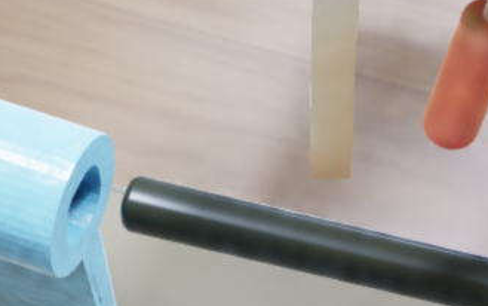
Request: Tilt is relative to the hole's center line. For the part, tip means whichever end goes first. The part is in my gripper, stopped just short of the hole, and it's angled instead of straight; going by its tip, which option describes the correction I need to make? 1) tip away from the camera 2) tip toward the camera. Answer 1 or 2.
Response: 1

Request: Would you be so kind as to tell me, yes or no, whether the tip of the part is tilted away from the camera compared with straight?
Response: No

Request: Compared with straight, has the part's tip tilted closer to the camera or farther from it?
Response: Closer to the camera.

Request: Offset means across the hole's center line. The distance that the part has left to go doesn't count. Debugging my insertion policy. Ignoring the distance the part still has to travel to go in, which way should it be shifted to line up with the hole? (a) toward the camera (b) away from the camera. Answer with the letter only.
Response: b

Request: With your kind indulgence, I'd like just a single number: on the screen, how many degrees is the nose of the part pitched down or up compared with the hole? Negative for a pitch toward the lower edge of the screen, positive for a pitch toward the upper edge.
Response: -4.9°

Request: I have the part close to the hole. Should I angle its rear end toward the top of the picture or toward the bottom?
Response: Bottom

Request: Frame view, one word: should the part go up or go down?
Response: down

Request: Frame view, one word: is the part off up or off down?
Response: up

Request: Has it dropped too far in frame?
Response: No
